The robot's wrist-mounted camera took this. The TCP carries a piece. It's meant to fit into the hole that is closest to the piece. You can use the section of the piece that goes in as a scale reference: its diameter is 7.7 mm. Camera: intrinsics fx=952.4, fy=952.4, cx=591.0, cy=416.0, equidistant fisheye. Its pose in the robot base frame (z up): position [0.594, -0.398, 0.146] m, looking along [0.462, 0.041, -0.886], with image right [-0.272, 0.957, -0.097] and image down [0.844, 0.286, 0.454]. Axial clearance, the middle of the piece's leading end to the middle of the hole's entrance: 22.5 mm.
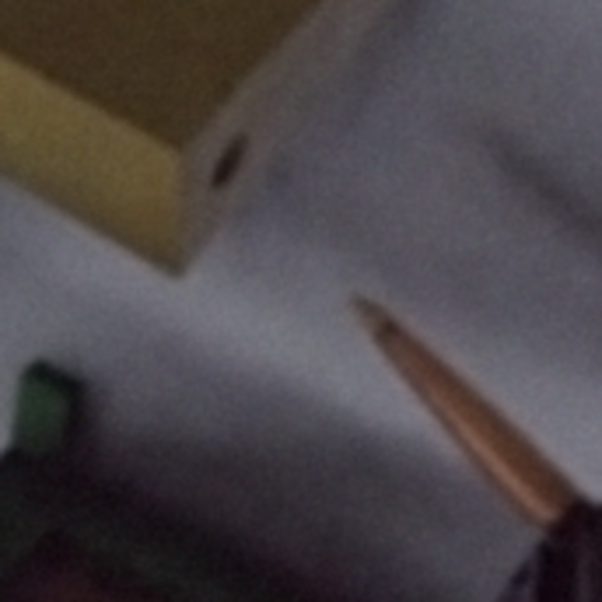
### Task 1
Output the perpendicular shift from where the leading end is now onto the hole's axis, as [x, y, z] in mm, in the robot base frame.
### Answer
[-9.4, 2.4, 2.8]

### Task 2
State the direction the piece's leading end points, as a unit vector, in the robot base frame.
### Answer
[-0.47, -0.87, -0.14]

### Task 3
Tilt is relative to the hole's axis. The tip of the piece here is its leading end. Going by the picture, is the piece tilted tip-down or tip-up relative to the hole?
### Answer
tip-up

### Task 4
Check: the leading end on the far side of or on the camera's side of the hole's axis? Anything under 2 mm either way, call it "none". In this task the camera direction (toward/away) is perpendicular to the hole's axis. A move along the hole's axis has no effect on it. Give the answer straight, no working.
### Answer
far side

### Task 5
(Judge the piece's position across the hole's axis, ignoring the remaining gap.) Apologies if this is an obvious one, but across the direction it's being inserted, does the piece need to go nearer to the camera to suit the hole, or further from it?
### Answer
nearer

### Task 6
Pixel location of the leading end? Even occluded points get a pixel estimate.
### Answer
(351, 295)

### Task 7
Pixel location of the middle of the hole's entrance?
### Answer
(229, 161)

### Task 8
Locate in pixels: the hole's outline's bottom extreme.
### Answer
(213, 190)

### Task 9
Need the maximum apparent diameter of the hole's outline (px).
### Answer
66 px

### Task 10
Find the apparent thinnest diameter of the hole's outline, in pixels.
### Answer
19 px

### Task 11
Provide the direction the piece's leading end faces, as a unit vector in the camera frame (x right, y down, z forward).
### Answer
[-0.69, -0.71, -0.13]

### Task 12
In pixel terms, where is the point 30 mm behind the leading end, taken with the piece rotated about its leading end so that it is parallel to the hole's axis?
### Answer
(542, 403)

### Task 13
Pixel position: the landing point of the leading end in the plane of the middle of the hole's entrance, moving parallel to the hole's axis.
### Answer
(214, 218)

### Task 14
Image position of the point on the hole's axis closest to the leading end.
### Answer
(374, 242)
